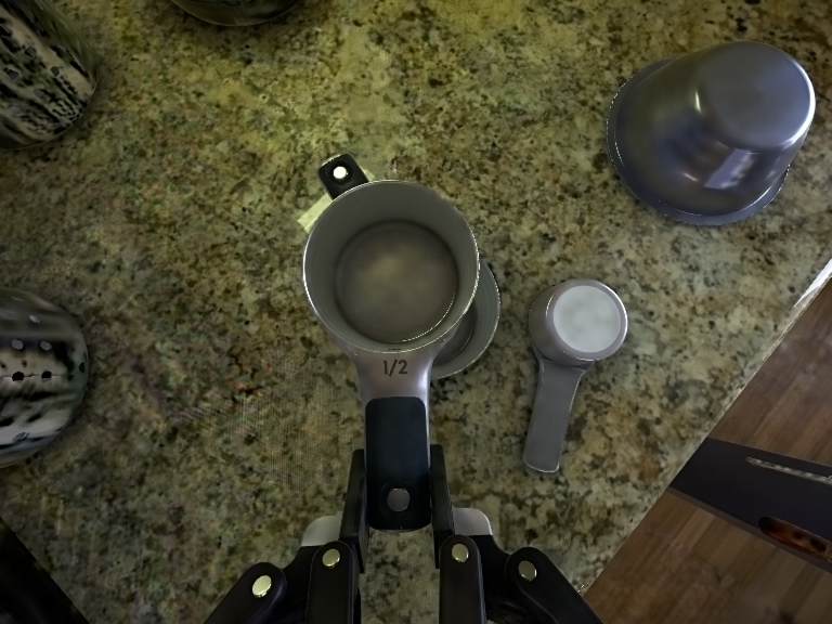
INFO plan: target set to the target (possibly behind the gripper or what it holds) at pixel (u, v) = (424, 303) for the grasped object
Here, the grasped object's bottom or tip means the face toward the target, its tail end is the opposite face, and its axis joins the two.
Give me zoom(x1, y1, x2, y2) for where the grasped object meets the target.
zoom(180, 100, 560, 480)
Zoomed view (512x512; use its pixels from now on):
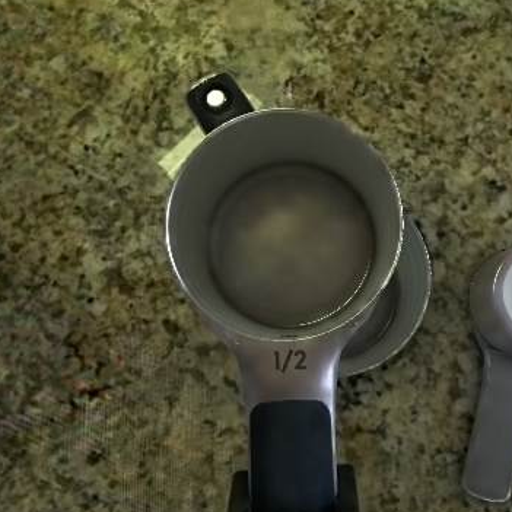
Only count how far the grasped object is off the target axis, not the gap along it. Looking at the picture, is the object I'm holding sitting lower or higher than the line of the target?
higher
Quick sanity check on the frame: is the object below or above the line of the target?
Above
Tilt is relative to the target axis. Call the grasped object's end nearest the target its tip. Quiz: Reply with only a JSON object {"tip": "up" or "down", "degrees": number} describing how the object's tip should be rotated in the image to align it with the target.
{"tip": "down", "degrees": 3}
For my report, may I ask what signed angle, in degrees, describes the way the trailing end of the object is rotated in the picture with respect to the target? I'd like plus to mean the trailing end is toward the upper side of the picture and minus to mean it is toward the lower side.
-3°
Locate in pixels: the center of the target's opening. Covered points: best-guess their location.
(330, 274)
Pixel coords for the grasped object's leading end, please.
(290, 244)
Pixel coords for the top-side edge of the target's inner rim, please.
(329, 181)
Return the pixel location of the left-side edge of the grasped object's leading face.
(203, 244)
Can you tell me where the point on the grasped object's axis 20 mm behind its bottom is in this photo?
(286, 232)
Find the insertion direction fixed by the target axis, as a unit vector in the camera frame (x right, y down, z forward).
[-0.01, 0.15, 0.99]
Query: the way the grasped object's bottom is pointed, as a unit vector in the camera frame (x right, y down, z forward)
[0.00, 0.10, 1.00]
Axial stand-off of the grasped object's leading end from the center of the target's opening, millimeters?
Hard to tell when looking along the axis: about 21 to 41 mm. A look from the side would settle it.
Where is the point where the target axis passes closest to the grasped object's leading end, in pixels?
(332, 263)
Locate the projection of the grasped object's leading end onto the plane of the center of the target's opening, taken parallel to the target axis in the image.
(293, 257)
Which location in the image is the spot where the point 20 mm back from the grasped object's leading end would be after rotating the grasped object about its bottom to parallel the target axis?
(287, 229)
